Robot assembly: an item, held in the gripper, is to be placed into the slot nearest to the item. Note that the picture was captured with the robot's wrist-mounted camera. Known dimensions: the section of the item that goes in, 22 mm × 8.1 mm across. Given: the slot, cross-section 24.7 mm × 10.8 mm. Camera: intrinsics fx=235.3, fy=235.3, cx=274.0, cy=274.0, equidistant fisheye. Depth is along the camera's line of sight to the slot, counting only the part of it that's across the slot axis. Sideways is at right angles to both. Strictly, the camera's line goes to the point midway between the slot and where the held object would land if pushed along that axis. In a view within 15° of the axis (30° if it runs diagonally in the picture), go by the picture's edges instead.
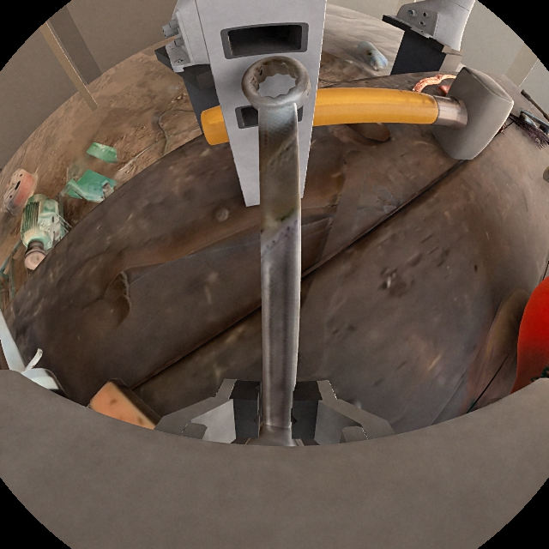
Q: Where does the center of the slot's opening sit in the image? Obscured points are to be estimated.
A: [265, 39]

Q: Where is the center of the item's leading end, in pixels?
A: [274, 61]

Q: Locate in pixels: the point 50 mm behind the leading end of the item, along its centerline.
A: [275, 194]

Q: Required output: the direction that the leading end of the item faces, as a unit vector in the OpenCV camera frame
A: [0.00, -0.98, -0.21]

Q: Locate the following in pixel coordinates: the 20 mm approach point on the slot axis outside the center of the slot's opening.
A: [276, 57]

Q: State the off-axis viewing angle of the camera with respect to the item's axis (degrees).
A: 50°

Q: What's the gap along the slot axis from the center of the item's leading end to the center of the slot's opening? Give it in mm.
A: 4.5 mm

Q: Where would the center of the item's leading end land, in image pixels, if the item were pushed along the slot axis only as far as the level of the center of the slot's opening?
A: [272, 57]

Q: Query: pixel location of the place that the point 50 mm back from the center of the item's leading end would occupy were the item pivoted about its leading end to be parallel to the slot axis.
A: [315, 154]

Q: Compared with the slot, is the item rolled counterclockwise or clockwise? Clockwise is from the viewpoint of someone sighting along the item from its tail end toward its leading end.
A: counterclockwise

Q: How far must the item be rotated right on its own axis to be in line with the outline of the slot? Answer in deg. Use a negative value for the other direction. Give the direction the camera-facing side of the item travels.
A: 15

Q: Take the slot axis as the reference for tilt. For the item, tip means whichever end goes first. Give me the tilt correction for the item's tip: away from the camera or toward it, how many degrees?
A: Away from the camera, 23°

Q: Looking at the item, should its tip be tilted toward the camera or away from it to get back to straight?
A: away

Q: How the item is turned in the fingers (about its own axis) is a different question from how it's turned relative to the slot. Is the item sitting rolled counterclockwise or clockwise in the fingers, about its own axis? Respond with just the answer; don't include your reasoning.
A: counterclockwise

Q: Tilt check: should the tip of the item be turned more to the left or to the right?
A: left

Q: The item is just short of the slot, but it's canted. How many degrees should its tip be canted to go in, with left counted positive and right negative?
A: +18°

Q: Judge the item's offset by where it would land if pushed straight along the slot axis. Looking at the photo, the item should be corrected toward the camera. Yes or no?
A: Yes

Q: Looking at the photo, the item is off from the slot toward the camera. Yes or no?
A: No
